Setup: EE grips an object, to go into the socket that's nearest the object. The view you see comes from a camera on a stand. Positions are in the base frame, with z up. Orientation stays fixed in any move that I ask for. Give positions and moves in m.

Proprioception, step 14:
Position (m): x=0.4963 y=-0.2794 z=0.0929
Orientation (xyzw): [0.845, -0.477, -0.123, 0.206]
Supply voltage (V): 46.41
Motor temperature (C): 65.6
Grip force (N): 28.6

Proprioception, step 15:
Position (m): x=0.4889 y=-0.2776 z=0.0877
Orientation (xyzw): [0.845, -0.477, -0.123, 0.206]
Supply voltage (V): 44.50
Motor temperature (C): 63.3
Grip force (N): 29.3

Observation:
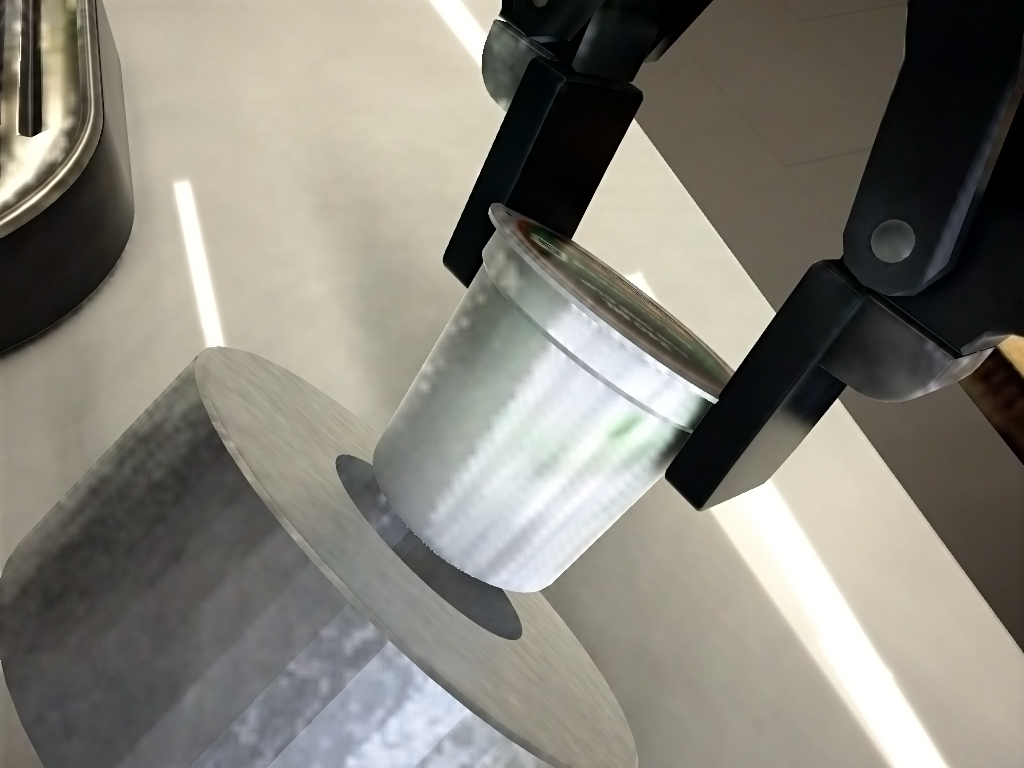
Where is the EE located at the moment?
x=0.4889 y=-0.2776 z=0.0877

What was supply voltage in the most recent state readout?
44.50 V

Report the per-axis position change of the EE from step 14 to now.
x=-0.0074 y=0.0018 z=-0.0052
